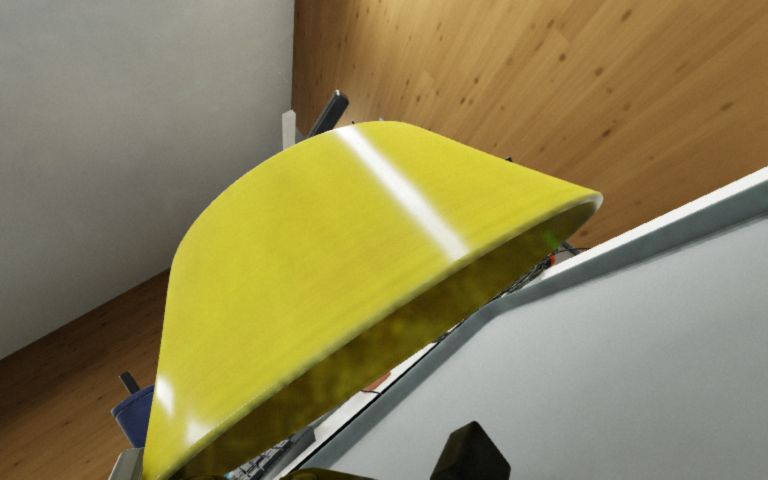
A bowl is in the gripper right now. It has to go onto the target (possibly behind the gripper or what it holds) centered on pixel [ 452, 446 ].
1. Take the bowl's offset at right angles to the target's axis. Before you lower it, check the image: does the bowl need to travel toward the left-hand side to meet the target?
Yes
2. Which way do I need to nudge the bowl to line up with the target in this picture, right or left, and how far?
Left, 4.4 mm
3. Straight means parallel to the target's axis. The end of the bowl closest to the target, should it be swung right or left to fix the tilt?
It should be swung right.
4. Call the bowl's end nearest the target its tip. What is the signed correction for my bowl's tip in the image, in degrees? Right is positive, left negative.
4°
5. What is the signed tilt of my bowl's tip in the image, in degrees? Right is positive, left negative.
-4°
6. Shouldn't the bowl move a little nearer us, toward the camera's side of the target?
No
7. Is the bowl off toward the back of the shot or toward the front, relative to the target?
Toward the front
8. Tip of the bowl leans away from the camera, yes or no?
No
